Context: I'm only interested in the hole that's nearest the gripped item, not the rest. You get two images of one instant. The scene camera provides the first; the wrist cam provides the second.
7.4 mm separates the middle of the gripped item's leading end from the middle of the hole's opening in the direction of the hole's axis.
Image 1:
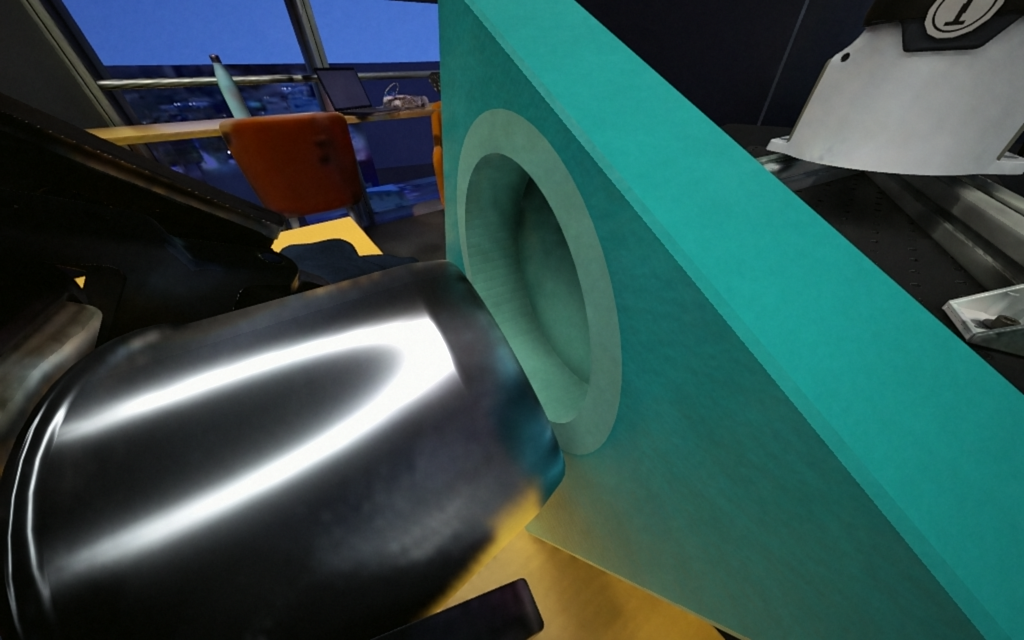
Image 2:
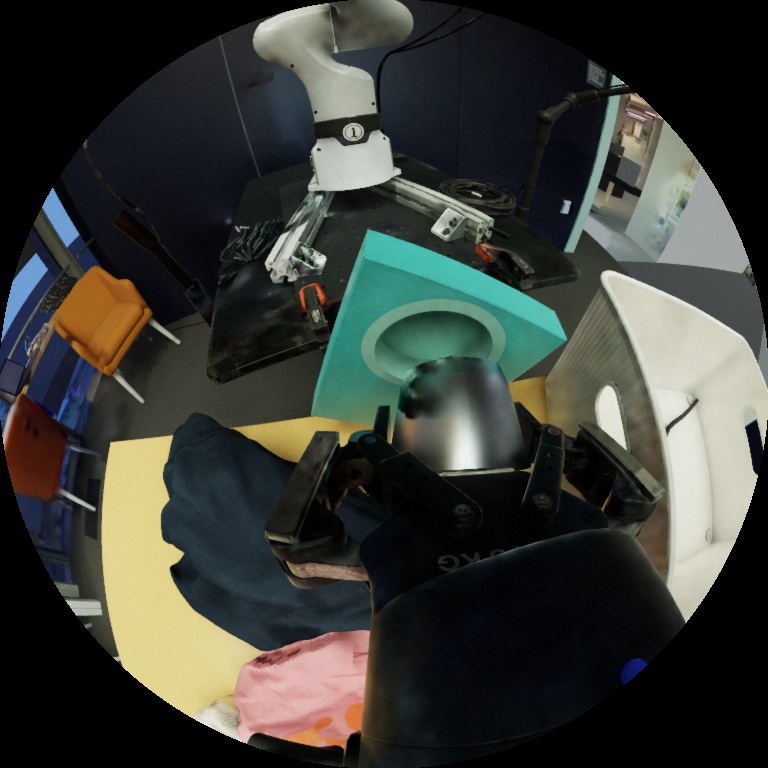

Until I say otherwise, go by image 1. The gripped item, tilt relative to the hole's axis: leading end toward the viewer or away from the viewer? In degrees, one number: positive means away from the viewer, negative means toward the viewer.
-9

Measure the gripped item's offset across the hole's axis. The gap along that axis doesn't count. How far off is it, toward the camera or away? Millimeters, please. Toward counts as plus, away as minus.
+1.4 mm

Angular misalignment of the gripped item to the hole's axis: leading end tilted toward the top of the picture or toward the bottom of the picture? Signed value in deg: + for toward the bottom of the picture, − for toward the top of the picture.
-10

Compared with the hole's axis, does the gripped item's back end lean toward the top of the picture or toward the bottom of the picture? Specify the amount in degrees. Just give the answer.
down, 10 deg
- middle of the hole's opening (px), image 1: [509, 297]
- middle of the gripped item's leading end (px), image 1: [503, 362]
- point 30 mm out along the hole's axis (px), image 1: [391, 332]
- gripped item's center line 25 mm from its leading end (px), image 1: [410, 415]
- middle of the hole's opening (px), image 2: [434, 353]
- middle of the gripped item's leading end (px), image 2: [452, 373]
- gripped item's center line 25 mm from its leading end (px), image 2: [455, 416]
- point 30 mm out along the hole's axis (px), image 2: [438, 401]
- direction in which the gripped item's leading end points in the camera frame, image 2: [0.00, -0.96, 0.28]
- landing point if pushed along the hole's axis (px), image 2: [451, 363]
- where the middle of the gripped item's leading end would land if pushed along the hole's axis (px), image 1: [530, 353]
